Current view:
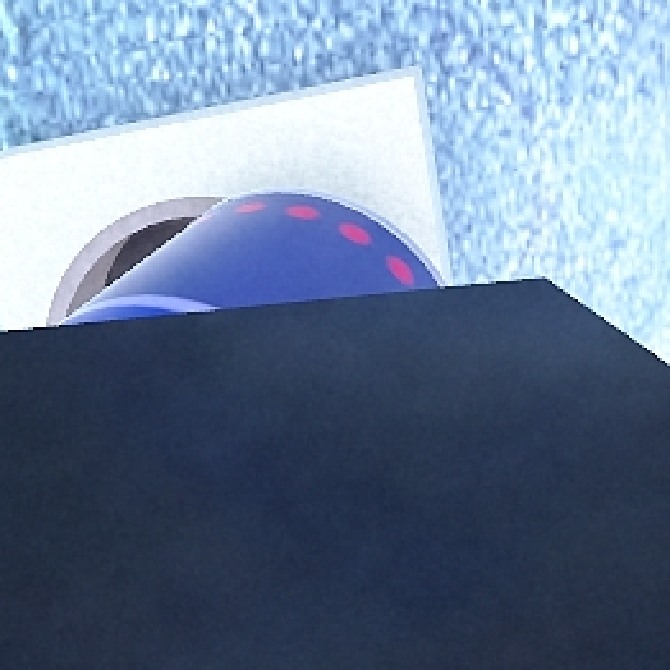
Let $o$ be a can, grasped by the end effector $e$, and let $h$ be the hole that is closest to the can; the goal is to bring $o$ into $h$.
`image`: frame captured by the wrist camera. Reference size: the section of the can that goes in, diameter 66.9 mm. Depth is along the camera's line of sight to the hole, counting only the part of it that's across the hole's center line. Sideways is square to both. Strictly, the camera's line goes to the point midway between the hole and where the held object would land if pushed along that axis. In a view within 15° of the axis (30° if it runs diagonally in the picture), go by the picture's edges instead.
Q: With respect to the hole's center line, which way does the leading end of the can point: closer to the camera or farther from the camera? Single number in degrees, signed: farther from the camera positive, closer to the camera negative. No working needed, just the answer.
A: -14
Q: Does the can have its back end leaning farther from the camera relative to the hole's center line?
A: yes
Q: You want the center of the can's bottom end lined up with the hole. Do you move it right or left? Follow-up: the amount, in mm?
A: 15 mm left
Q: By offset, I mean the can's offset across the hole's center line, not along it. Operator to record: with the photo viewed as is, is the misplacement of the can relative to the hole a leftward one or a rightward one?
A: Rightward
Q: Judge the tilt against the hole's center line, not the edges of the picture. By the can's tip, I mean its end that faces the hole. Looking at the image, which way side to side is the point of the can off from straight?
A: Right
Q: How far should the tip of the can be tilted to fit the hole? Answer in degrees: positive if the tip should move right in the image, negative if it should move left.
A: -7°
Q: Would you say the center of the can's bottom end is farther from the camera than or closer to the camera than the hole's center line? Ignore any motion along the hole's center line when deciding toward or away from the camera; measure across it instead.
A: closer
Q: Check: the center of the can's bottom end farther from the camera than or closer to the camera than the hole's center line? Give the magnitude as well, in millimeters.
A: 20 mm closer
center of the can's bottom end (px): [303, 346]
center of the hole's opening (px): [207, 368]
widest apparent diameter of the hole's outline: 308 px
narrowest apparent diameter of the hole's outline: 284 px
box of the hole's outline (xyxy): [61, 216, 362, 509]
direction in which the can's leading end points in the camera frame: [0.46, -0.43, 0.78]
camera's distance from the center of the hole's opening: 25.7 cm
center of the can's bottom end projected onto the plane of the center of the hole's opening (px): [312, 327]
